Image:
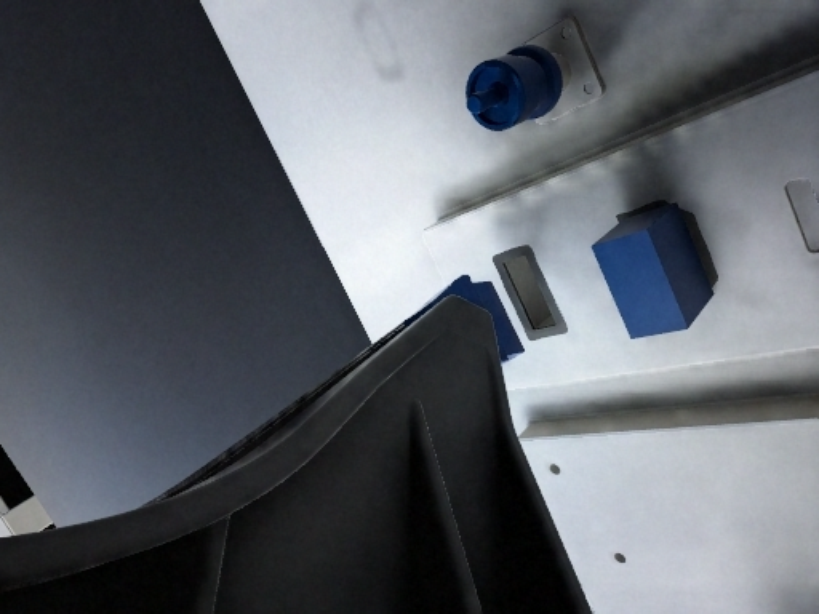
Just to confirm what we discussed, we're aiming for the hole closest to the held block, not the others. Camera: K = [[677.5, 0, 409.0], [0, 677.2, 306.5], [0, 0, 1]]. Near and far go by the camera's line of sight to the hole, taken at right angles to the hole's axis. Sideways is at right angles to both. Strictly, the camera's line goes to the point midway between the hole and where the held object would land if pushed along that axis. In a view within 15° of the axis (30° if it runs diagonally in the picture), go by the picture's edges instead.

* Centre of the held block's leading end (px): [498, 321]
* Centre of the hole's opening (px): [529, 293]
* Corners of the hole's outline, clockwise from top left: [501, 262], [525, 254], [557, 325], [532, 330]
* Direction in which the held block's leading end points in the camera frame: [0.68, -0.08, 0.73]
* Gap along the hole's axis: 15 mm
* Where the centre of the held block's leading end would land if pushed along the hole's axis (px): [528, 296]
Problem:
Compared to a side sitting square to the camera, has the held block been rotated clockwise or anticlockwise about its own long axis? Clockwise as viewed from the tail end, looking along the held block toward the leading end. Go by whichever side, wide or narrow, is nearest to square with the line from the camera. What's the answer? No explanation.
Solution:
Anticlockwise
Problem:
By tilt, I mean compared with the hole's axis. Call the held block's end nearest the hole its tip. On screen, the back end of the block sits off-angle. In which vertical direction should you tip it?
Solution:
Down
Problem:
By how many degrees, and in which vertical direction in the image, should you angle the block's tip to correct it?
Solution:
17° up
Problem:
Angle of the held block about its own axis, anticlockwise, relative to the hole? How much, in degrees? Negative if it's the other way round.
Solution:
16
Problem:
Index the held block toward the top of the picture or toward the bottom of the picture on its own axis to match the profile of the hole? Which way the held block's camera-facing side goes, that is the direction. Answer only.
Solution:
Down
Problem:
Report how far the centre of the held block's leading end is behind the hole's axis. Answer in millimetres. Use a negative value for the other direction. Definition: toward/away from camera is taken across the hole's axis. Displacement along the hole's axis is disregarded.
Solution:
1
